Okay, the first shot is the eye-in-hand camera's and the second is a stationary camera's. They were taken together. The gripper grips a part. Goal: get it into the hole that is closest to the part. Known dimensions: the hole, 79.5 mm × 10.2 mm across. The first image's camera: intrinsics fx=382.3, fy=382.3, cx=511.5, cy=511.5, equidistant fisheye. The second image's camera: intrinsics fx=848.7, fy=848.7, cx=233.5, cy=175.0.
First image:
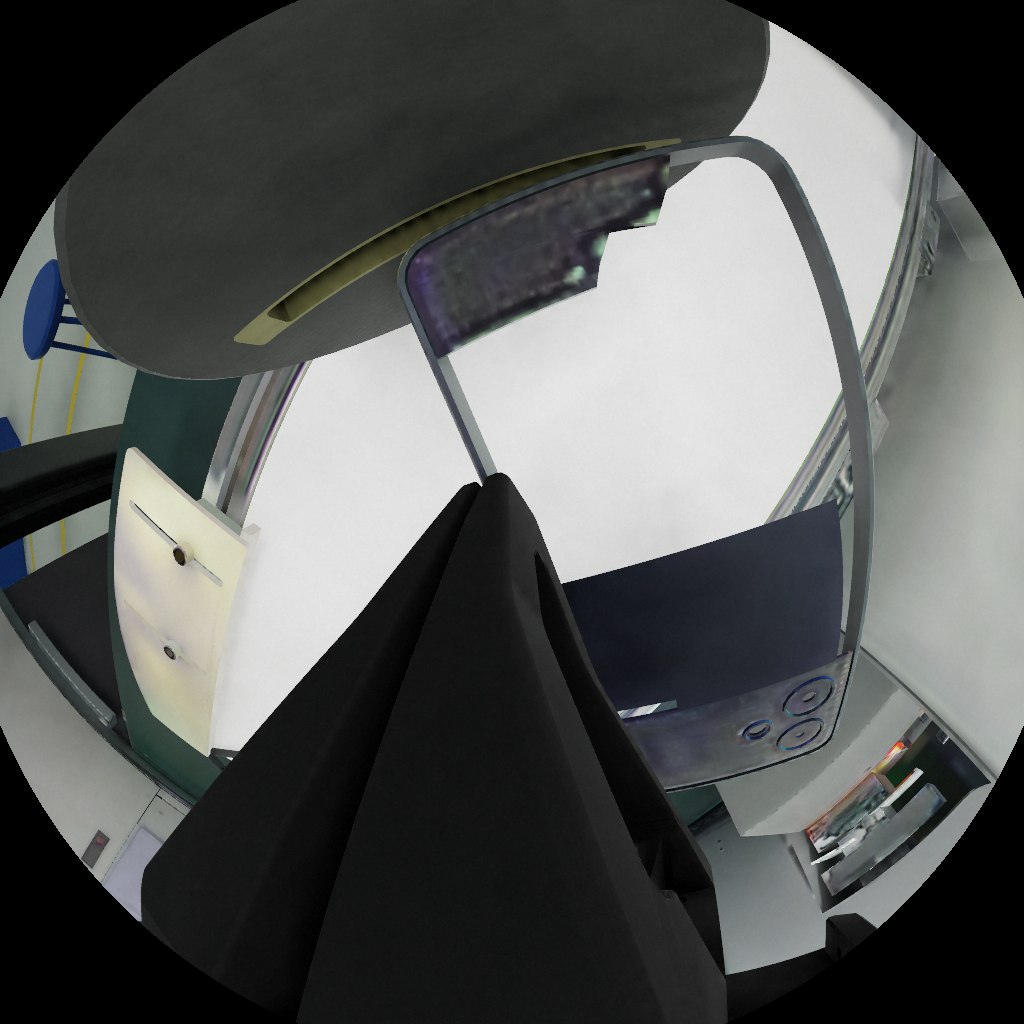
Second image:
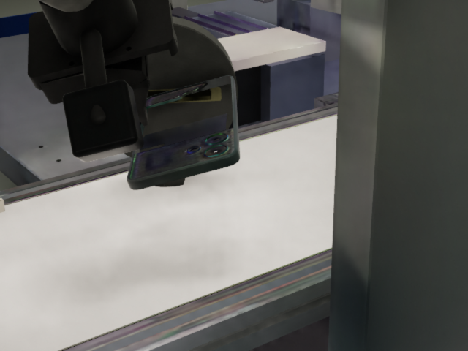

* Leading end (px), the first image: [581, 173]
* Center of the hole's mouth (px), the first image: [456, 212]
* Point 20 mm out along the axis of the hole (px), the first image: [503, 298]
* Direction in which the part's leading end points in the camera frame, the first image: [-0.38, -0.88, -0.27]
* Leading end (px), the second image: [189, 89]
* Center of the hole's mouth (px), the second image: [163, 96]
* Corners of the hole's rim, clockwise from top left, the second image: [115, 92], [210, 88], [211, 99], [116, 104]
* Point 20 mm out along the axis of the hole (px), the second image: [163, 104]
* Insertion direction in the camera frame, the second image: [-0.07, -0.41, 0.91]
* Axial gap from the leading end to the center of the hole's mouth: 4.4 mm
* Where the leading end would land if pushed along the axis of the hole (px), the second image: [189, 87]
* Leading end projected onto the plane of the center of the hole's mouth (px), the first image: [569, 155]
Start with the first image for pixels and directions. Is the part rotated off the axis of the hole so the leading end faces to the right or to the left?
Right
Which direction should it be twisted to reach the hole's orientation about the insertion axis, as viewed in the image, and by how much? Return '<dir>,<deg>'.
clockwise,14.0
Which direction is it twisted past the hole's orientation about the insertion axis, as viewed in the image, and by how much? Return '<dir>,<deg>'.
counterclockwise,14.0
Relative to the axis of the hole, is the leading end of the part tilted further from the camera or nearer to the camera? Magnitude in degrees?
1.3 degrees further
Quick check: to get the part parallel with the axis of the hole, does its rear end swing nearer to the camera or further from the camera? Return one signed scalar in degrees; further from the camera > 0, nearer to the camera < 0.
1.3
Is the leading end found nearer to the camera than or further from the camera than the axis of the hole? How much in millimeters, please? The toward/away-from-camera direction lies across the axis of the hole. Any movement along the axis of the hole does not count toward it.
0.3 mm nearer
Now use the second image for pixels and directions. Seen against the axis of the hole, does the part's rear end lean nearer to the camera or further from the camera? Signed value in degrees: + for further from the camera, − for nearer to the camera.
-0.3
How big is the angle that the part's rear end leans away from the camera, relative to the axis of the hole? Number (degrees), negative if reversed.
-0.3
